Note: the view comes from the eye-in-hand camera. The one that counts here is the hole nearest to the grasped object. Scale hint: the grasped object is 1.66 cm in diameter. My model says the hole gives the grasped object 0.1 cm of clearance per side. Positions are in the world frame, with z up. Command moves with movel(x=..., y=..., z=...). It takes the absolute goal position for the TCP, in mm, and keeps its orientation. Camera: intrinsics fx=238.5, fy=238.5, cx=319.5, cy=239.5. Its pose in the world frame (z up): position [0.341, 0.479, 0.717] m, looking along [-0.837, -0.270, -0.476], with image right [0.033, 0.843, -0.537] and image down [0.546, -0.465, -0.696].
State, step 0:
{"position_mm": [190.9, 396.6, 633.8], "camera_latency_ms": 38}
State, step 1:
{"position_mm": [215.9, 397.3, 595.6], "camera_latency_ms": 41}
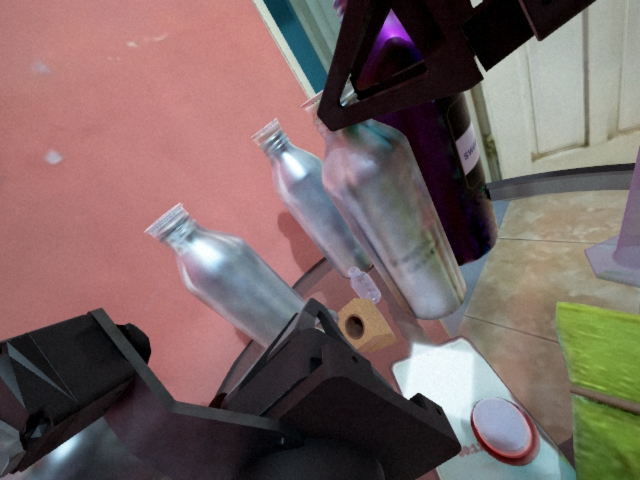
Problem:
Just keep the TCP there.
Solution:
movel(x=215.9, y=397.3, z=595.6)
